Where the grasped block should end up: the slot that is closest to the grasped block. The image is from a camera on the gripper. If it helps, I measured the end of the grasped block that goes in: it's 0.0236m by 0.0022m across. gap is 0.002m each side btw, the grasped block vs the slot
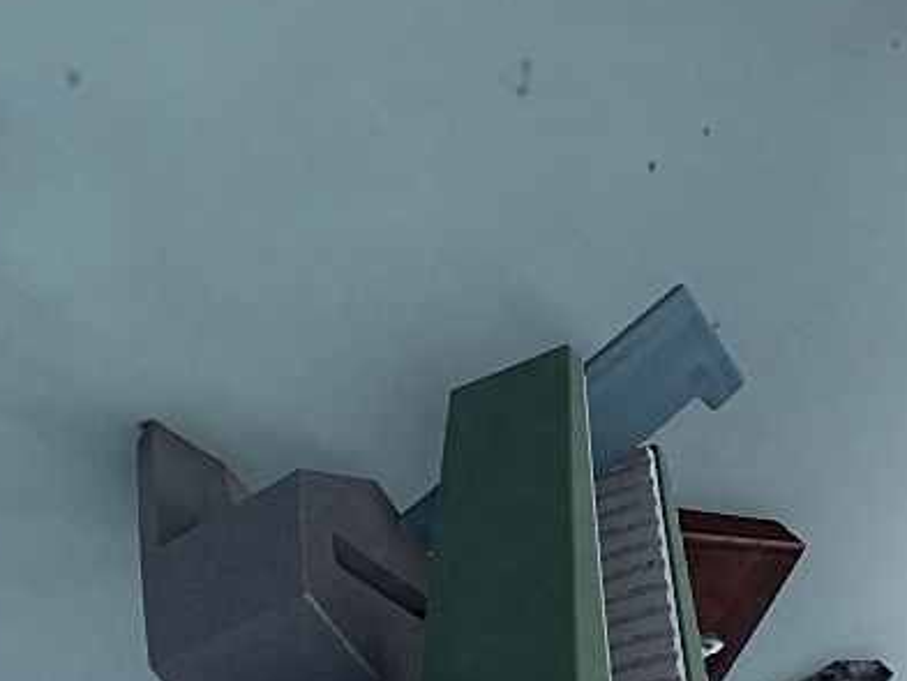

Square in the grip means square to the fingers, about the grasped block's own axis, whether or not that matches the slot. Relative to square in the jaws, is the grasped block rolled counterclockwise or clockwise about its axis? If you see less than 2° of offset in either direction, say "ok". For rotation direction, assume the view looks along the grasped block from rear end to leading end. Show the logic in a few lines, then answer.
Across its leading end, its midline runs from (393, 523) to (469, 581)
Square in the fingers, that would run from (394, 525) to (468, 578)
So it's rolled about 4° clockwise
Answer: clockwise
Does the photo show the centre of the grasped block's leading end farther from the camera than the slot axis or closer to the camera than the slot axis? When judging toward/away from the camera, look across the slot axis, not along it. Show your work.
Leading end at (433, 554), slot at (389, 585)
Gap along the axis ≈ 1.3 mm
Pushed straight in, it lands at (427, 556)
Its miss has a component of 46.9 px farther from the camera
Scale that way ≈ 2.48 px/mm
Offset = 46.9 / 2.48 = 18.9 mm
Answer: farther
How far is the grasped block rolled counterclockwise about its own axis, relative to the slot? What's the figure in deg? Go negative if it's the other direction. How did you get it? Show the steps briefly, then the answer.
Across its leading end, its midline runs from (393, 523) to (469, 581)
Matched to the slot, that would run from (394, 525) to (468, 579)
So it's rolled about 3° clockwise
Answer: -3
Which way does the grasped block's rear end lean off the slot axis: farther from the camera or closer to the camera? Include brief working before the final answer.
If it were straight, the grasped block would be seen about 67° from end-on
It's seen about 74° from end-on
Its rear end leans 74 - 67 = 7° farther from the camera, so its leading end points closer to the camera
Answer: farther
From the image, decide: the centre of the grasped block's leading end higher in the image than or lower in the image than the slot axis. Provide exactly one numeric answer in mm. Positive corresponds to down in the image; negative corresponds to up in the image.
-1.4
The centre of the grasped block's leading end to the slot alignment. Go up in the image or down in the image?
down
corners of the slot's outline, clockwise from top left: (331, 530), (436, 602), (442, 632), (333, 563)
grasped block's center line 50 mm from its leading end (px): (651, 385)
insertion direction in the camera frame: [-0.86, 0.51, 0.00]
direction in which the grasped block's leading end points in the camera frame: [-0.78, 0.61, -0.16]
